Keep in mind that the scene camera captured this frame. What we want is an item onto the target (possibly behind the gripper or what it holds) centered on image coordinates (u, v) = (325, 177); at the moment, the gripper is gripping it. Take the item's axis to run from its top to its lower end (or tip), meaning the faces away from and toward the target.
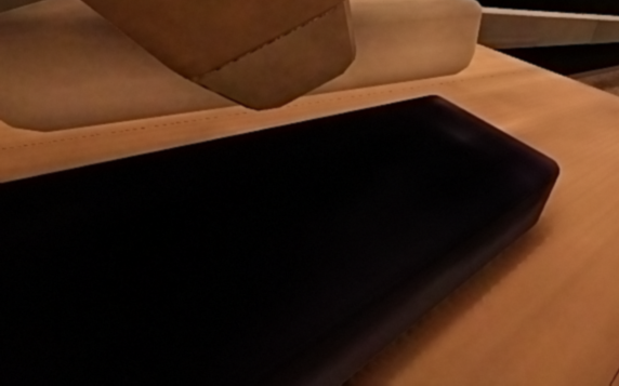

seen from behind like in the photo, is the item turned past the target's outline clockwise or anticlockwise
clockwise

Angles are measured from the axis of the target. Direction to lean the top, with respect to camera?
Away from the camera.

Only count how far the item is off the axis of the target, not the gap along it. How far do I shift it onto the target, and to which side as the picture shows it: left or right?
9 mm to the right

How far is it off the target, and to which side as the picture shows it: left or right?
9 mm to the left

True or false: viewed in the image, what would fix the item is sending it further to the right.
True

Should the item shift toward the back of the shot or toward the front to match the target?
Toward the front

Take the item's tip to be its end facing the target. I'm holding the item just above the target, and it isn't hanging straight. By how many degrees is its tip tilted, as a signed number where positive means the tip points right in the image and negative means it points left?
8°
